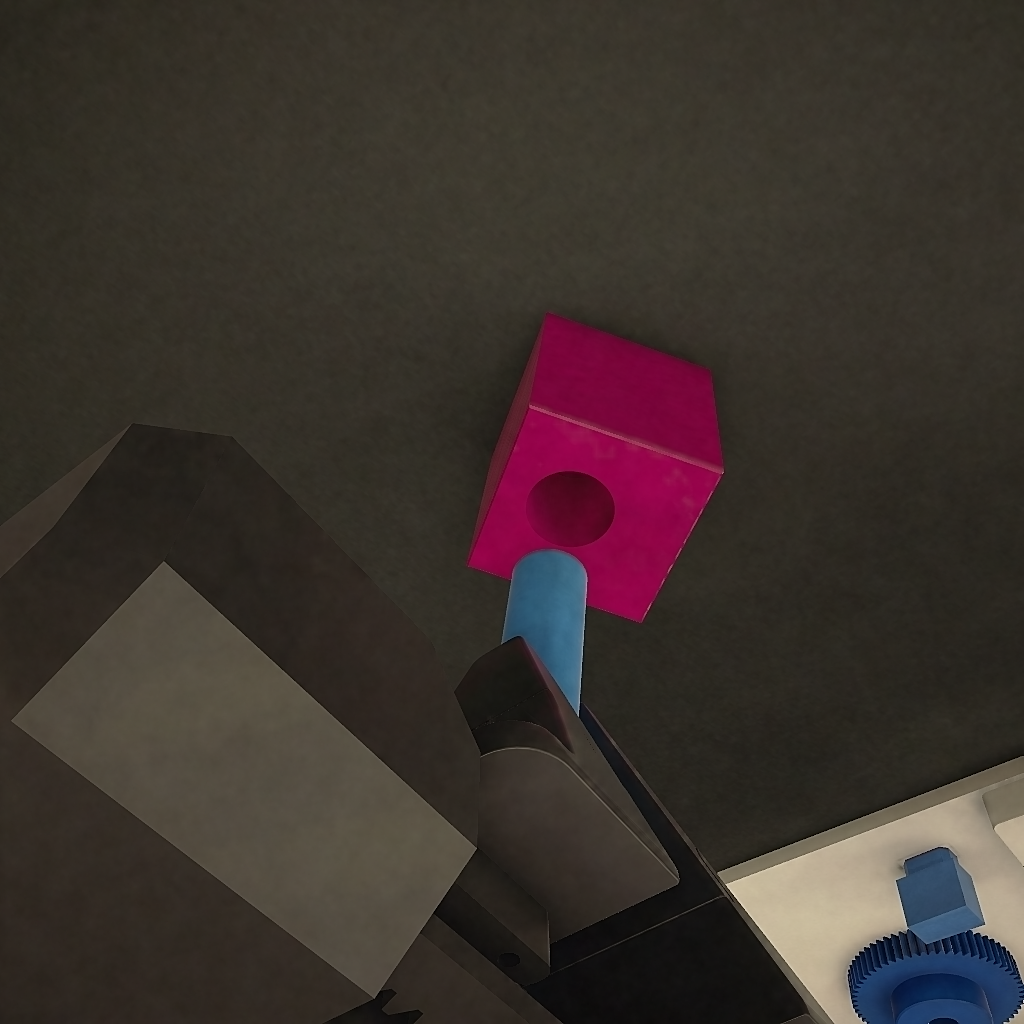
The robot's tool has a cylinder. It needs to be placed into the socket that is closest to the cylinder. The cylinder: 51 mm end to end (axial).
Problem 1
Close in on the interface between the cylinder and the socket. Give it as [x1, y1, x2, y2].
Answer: [410, 410, 670, 670]
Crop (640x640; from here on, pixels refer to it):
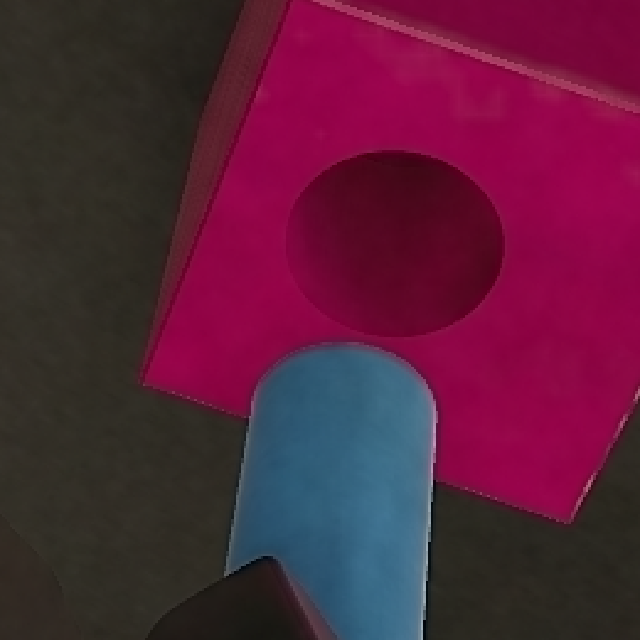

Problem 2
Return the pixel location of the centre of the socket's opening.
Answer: (393, 246)

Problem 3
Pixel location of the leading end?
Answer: (344, 411)

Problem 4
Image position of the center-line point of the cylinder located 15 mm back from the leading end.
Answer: (332, 527)

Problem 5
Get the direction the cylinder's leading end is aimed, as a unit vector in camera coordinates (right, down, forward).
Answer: [0.10, -0.58, 0.81]

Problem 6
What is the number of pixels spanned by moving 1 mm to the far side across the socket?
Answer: 8.9

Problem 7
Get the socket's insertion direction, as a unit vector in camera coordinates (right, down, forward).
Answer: [0.10, -0.56, 0.82]

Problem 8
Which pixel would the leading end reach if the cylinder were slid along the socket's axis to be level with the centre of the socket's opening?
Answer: (362, 265)

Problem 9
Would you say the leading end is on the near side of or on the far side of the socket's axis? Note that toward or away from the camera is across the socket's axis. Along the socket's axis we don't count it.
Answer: Far side

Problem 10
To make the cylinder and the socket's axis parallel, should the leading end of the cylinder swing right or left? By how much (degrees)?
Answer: 0 degrees

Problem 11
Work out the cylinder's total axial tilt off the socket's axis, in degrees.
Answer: 1
